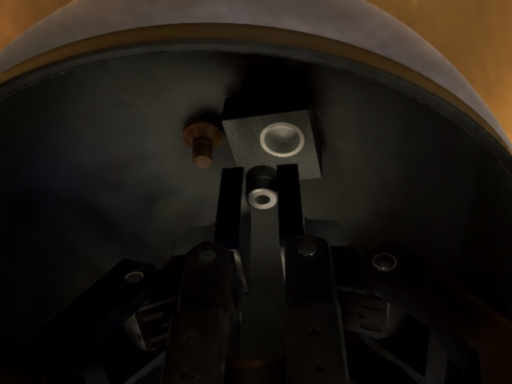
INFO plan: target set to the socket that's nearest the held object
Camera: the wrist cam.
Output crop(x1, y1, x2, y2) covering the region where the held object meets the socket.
crop(200, 100, 330, 230)
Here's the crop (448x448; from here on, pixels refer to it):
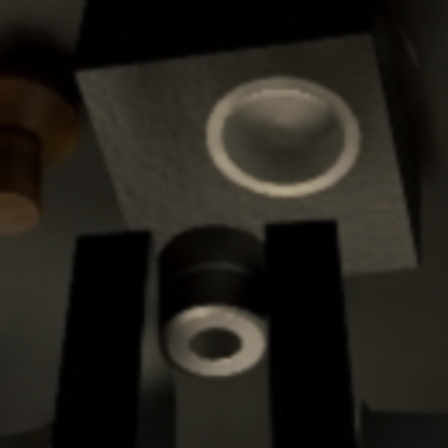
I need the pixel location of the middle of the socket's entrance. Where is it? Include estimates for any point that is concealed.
[283, 138]
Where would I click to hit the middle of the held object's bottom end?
[215, 262]
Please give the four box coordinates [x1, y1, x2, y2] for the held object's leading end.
[156, 222, 273, 300]
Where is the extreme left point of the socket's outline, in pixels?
[221, 132]
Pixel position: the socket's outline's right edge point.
[345, 143]
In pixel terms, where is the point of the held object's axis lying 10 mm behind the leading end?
[216, 343]
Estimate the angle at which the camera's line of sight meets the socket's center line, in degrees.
40
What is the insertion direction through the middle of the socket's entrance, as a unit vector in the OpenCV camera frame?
[0.08, -0.70, 0.71]
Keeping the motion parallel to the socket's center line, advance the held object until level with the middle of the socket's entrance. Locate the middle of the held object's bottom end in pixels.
[228, 137]
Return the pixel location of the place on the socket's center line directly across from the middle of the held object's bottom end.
[273, 263]
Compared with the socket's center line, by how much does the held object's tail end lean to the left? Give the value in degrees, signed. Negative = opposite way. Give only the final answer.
-5
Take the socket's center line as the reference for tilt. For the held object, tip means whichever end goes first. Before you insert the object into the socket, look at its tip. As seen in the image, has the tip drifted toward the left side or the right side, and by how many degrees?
The left side, 5 degrees
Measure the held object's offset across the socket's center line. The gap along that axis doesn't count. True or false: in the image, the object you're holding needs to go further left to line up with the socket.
False
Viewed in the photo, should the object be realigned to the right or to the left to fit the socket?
Right
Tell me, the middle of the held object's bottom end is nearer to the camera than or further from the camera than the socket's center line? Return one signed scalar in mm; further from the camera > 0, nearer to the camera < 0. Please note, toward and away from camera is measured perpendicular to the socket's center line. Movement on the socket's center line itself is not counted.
0.6
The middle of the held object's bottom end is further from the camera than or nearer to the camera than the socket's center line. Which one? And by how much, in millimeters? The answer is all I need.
0.6 mm further
